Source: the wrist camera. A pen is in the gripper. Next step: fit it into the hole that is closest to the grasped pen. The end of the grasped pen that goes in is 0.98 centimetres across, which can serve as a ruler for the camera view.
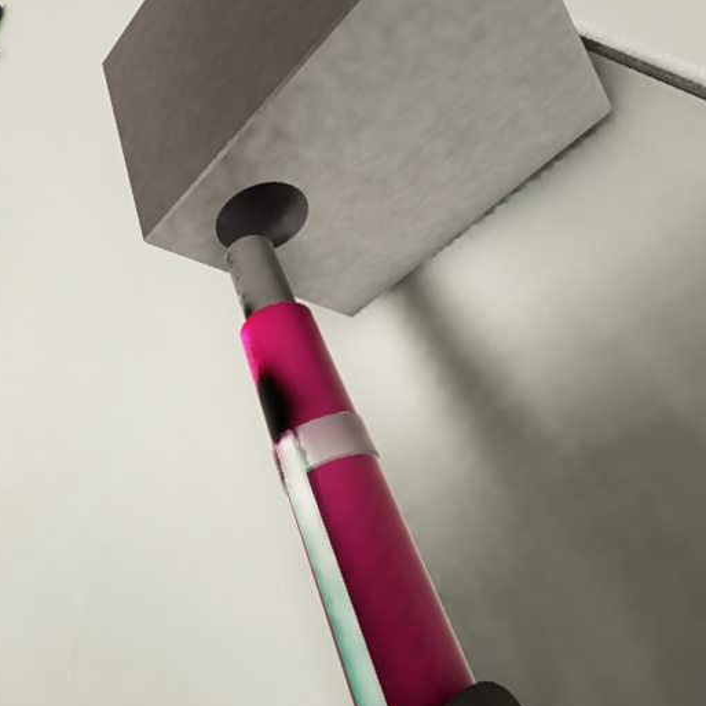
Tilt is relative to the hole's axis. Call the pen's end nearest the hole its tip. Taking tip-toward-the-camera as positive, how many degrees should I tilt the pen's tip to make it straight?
2 degrees

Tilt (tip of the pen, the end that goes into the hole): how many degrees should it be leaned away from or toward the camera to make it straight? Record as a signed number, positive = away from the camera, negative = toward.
-2°

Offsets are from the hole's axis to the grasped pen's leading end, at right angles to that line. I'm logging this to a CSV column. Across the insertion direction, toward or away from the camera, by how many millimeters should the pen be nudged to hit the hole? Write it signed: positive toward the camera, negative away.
5

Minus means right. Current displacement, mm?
3 mm

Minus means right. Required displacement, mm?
-3 mm

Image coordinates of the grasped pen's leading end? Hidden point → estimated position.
(248, 250)

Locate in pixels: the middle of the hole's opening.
(263, 220)

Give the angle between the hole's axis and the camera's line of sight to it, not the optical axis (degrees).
47 degrees

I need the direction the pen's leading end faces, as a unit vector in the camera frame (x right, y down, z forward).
[-0.32, -0.75, 0.58]

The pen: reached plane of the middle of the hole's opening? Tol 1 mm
Yes

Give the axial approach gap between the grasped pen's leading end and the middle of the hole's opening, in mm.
0 mm

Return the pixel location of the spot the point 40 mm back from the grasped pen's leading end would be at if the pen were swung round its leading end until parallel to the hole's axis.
(360, 544)

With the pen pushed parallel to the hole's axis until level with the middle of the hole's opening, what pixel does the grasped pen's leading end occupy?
(247, 250)
